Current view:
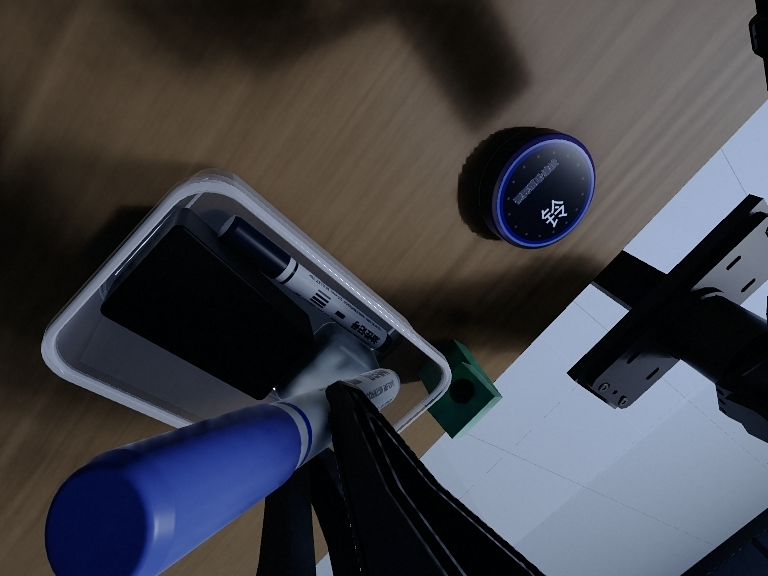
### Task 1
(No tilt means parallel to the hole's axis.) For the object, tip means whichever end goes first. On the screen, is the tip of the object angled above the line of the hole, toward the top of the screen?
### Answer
Yes
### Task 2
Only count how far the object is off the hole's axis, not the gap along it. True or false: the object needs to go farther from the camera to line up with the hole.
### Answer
False
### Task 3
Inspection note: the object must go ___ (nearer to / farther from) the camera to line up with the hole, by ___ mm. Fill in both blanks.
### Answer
Nearer to, 3.0 mm
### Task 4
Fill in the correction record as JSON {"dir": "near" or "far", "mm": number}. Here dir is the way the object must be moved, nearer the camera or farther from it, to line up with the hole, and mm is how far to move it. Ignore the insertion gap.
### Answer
{"dir": "near", "mm": 3.0}
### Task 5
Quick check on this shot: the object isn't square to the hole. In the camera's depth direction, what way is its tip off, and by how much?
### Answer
Away from the camera, 11°
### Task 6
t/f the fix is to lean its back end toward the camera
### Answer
false
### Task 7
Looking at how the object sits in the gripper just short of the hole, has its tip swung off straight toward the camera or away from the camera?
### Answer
Its tip has swung 11° away from the camera.
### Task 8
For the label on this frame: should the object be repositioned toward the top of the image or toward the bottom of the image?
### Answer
Top
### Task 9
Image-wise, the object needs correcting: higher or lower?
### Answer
Higher
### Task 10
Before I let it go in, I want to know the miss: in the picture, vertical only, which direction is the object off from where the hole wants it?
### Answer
Down
